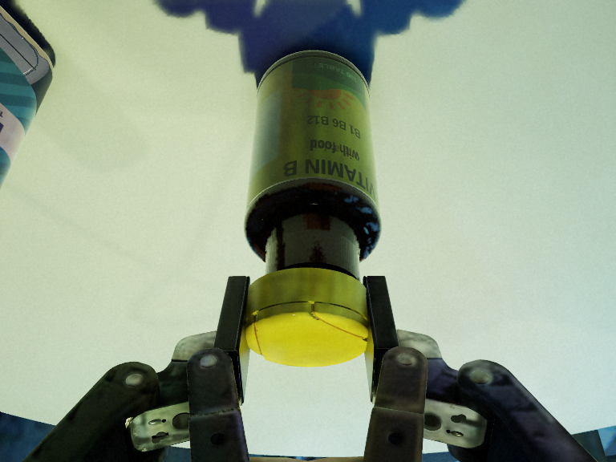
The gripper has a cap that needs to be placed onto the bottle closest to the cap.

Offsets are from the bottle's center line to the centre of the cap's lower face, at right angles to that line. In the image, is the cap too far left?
Yes
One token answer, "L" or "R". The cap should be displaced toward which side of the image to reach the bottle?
R
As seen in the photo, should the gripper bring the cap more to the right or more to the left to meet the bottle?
It should bring it more to the right.
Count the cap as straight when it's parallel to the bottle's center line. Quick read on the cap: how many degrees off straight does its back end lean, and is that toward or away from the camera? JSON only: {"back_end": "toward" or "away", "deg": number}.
{"back_end": "away", "deg": 6}
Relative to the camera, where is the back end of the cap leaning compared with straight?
Away from the camera
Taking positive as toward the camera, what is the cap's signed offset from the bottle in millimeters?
+1 mm
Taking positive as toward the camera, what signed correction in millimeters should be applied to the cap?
-1 mm
